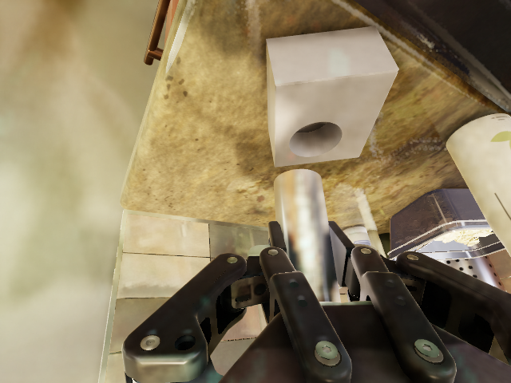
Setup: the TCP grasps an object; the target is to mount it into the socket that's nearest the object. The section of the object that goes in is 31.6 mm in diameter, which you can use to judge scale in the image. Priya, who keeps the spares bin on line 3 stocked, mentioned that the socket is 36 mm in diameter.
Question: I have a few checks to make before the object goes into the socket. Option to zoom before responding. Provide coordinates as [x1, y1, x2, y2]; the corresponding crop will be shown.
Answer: [140, 50, 420, 330]
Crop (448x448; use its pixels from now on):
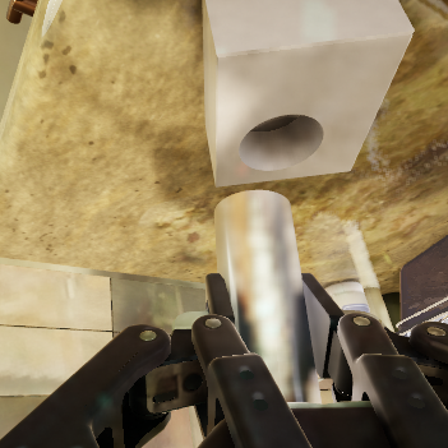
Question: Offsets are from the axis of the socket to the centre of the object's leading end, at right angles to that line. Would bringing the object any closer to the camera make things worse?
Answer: No
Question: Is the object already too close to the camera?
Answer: No
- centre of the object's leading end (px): (251, 209)
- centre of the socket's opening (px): (280, 144)
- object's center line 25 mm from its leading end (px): (257, 265)
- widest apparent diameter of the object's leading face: 77 px
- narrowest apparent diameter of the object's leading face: 38 px
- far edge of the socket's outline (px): (284, 168)
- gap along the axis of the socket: 25 mm
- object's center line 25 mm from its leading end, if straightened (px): (263, 264)
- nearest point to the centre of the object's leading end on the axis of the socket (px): (293, 193)
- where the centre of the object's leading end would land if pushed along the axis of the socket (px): (241, 161)
